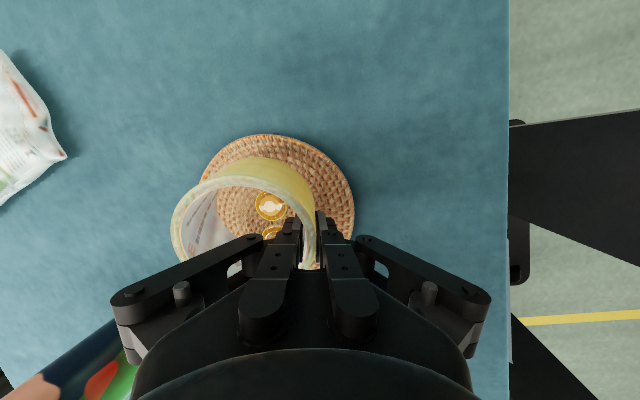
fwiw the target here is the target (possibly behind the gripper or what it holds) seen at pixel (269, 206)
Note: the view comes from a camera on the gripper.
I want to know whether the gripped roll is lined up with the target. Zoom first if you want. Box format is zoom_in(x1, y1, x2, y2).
zoom_in(200, 110, 360, 270)
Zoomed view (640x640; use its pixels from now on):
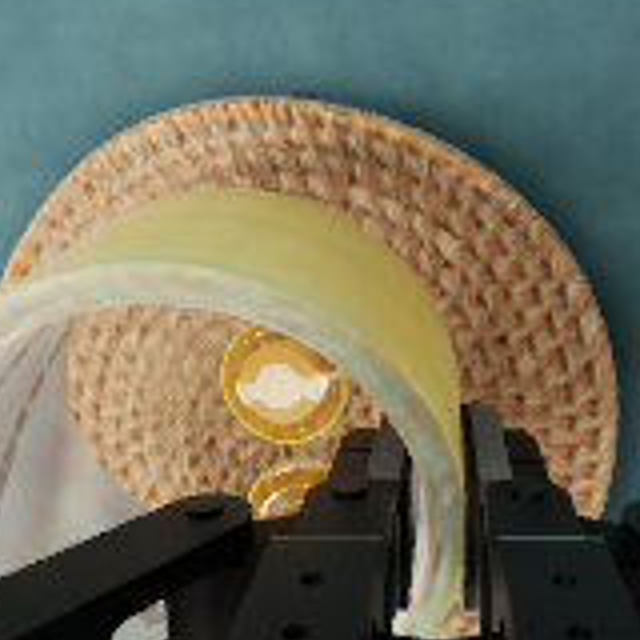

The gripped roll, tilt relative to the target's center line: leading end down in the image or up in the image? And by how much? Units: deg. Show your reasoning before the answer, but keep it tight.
Leading end at (252,394)
30 mm back along its center line: (218,464)
If it were straight, that would be at (186,440)
The difference has a component of 24.5 px down in the image
At about 5.22 px/mm, that's 24.5 / 5.22 = 4.7 mm
Its tail end leans asin(4.7 / 30) = 9° that way, so its leading end points up in the image
So: up, 9°

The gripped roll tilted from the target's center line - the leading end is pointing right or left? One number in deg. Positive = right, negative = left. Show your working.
Leading end at (252,394)
30 mm back along its center line: (218,464)
If it were straight, that would be at (186,440)
The difference has a component of 27.6 px right
At about 5.23 px/mm, that's 27.6 / 5.23 = 5.3 mm
Its tail end leans asin(5.3 / 30) = 10° that way, so its leading end points left
So: -10

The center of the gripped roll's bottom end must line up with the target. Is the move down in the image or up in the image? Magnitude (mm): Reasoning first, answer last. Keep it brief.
Leading end at (252,394), target at (278,385)
Gap along the axis ≈ 10.7 mm
Pushed straight on, it lands at (270,381)
Its miss has a component of 3.2 px up in the image
Scale that way ≈ 4.23 px/mm
Offset = 3.2 / 4.23 = 0.8 mm
So: down, 0.8 mm

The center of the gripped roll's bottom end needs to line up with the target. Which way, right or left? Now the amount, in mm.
right, 1.9 mm

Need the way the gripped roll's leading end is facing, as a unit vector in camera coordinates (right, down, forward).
[-0.05, -0.39, 0.92]

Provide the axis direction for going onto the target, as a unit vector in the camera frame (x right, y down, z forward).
[0.13, -0.24, 0.96]

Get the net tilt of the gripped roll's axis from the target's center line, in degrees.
14°
